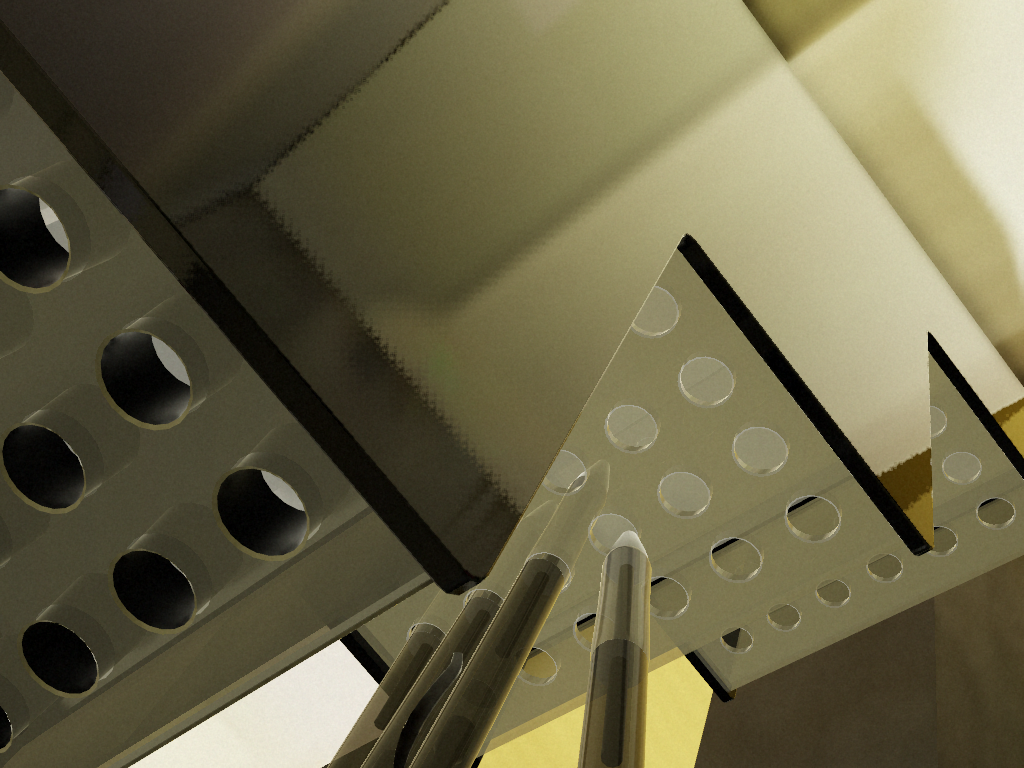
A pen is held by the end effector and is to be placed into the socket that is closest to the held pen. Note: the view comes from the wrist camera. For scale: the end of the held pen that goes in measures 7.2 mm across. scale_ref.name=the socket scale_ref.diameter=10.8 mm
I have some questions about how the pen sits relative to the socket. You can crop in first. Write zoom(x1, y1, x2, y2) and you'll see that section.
zoom(540, 470, 710, 640)
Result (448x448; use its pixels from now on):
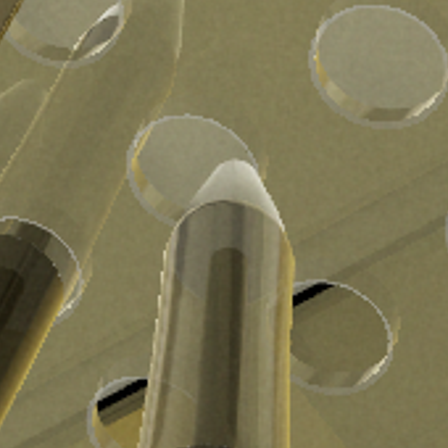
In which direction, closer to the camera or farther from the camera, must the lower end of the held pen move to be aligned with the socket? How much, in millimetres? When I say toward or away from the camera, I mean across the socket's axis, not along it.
Farther, 3.2 mm
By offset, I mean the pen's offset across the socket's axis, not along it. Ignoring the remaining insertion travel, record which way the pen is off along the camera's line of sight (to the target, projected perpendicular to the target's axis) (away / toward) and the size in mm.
Toward, 3.2 mm
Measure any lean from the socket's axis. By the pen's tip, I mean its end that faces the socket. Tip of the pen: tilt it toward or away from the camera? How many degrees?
Toward, 8.7°
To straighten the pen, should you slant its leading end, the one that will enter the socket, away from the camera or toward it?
toward
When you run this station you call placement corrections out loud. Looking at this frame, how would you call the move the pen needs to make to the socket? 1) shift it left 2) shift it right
1
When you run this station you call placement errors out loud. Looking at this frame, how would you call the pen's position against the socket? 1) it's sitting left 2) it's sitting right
2
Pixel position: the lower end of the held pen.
(235, 174)
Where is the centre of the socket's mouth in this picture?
(192, 173)
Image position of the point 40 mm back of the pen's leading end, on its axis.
(217, 405)
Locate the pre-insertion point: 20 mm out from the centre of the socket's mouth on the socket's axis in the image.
(137, 295)
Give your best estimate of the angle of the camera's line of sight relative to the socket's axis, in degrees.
32.9 deg
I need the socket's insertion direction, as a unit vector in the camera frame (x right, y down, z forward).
[0.30, -0.38, 0.87]
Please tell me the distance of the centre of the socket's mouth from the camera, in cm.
27.7 cm
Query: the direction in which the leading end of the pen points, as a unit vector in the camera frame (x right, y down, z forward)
[0.13, -0.31, 0.94]
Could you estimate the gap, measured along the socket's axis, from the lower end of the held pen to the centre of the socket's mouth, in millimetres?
2.3 mm
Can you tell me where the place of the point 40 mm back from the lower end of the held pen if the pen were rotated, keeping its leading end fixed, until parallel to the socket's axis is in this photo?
(122, 440)
